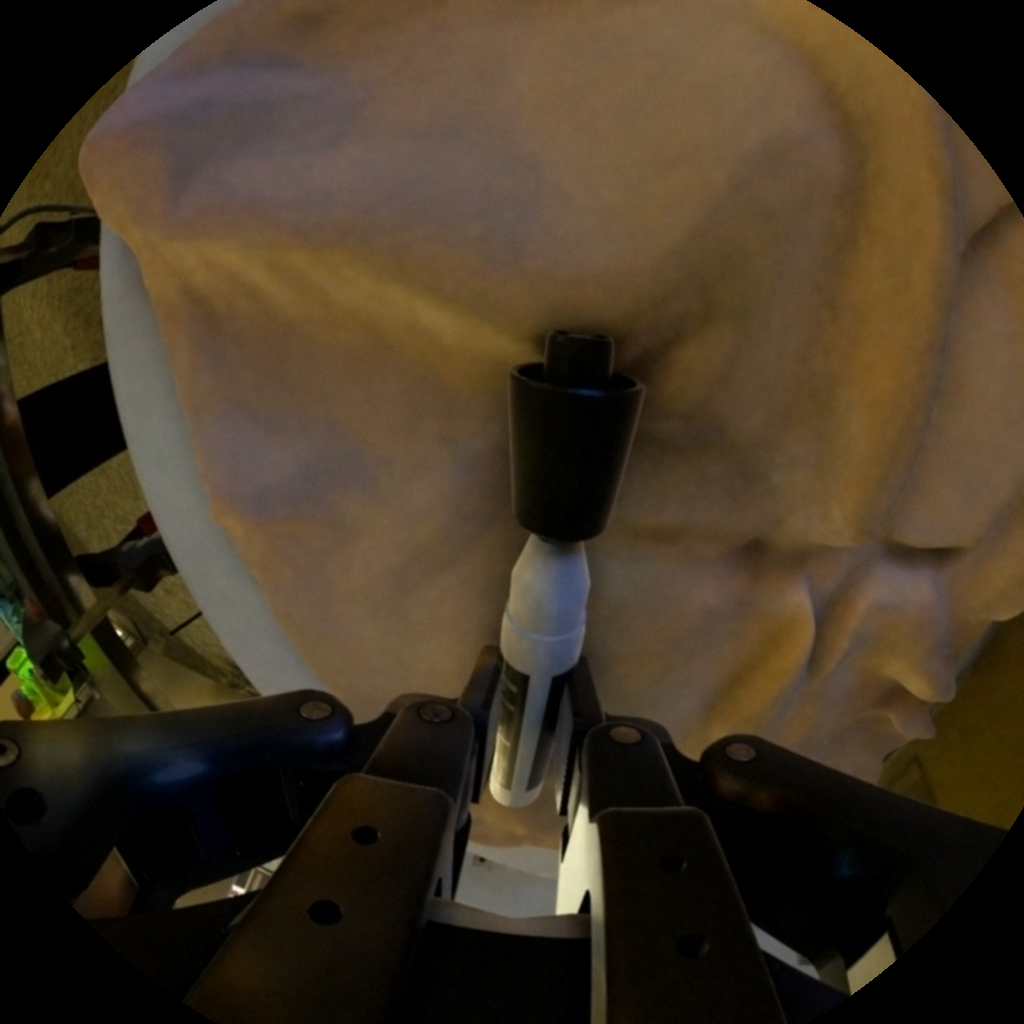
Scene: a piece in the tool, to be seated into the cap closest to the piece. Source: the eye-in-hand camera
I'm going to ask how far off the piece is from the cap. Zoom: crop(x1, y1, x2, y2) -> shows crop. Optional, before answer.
crop(420, 450, 690, 720)
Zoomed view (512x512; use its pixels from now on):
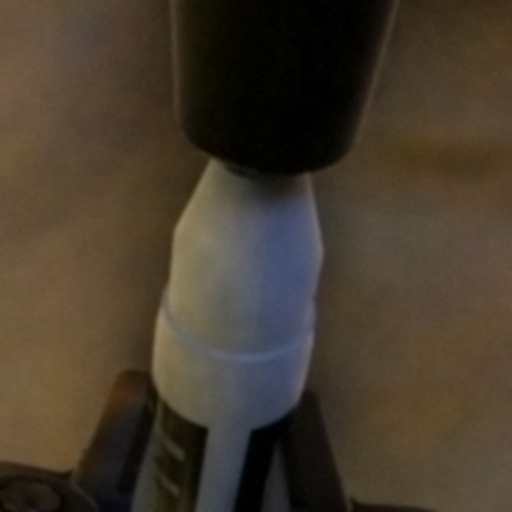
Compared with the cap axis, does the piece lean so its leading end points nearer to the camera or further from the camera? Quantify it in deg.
1° further
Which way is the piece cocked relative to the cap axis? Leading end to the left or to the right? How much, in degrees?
0°
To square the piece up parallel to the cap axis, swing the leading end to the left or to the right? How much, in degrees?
0°
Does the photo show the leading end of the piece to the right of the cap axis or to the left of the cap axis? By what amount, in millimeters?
0 mm
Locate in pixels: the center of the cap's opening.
(267, 123)
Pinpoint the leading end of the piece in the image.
(261, 156)
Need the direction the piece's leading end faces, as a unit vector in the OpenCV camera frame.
[0.06, -0.86, -0.50]
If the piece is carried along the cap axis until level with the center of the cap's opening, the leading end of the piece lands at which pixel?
(265, 122)
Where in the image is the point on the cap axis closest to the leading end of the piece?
(263, 156)
